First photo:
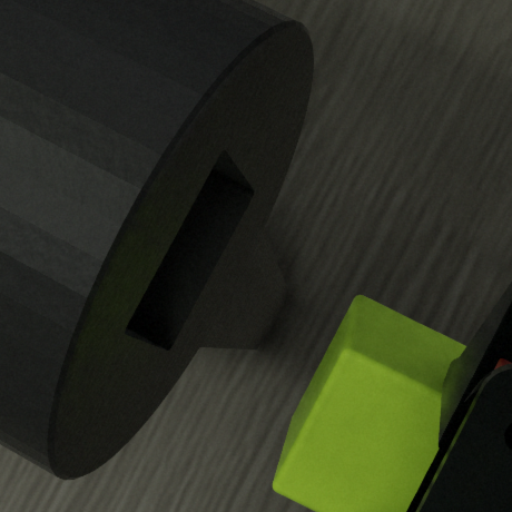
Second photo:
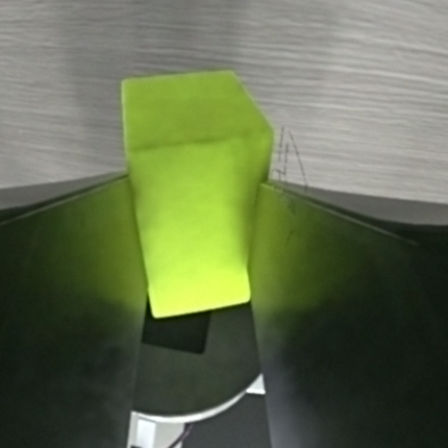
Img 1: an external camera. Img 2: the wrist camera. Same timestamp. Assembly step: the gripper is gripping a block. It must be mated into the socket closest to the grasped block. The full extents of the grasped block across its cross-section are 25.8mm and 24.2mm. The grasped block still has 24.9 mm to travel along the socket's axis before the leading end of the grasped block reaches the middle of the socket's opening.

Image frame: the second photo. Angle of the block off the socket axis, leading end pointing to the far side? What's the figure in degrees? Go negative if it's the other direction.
-11
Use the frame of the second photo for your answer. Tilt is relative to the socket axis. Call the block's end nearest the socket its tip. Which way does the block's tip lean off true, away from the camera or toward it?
Toward
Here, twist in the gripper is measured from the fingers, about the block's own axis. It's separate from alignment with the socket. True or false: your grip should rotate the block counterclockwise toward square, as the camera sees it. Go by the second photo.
False
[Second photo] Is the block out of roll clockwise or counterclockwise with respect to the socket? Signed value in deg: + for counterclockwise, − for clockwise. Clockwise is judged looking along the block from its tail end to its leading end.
22
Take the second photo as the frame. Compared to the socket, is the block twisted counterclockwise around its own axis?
yes
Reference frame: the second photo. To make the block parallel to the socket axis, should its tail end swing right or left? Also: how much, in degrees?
left, 1°
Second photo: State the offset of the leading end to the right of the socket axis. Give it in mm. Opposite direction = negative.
8.5
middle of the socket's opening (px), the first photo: [194, 257]
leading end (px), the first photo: [315, 386]
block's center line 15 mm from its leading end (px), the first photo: [406, 431]
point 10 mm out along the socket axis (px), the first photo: [252, 287]
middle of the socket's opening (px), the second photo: [167, 302]
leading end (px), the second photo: [192, 271]
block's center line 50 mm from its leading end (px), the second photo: [188, 103]
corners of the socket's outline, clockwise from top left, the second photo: [136, 254], [218, 268], [203, 354], [111, 335]
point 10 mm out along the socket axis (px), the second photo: [164, 291]
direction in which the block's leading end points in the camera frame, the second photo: [-0.02, 0.85, 0.52]
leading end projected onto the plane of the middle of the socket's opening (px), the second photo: [193, 303]
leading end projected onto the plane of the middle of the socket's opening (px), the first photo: [169, 308]
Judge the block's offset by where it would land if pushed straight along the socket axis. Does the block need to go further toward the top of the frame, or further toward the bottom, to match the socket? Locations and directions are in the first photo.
Further toward the top
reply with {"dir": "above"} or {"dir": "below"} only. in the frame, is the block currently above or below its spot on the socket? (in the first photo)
{"dir": "below"}
